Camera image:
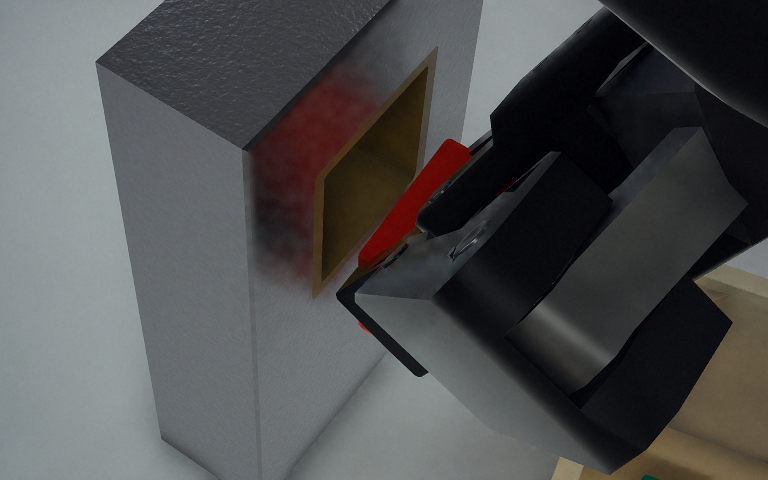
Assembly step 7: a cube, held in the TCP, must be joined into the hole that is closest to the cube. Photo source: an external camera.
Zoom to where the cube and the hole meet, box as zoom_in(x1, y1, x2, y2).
zoom_in(120, 30, 560, 470)
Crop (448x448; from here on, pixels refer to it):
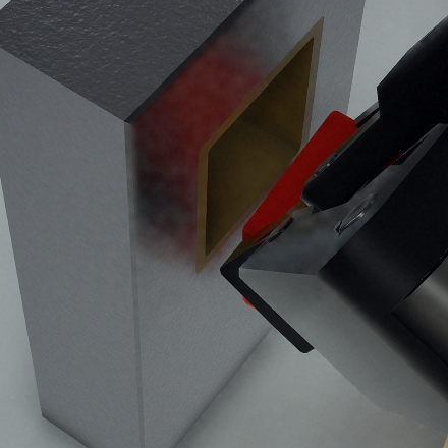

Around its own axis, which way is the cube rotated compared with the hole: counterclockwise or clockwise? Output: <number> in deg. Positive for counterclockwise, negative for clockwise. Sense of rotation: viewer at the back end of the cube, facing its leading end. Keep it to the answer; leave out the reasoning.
+7

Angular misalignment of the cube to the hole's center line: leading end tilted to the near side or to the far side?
near side

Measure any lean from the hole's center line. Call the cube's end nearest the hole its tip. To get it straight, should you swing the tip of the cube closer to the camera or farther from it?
farther

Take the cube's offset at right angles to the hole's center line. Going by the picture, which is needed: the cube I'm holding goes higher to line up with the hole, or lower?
higher

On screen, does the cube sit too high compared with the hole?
No

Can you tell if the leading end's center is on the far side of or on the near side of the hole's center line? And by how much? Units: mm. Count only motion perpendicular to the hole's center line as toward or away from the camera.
far side, 15.3 mm
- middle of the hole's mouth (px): (258,149)
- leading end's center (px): (285,207)
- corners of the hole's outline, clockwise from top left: (314,34), (300,149), (204,258), (208,148)
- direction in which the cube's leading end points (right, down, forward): [-0.83, -0.50, 0.25]
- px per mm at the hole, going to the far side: 1.8
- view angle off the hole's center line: 71°
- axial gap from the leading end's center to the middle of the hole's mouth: 5.1 mm
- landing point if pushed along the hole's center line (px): (262,193)
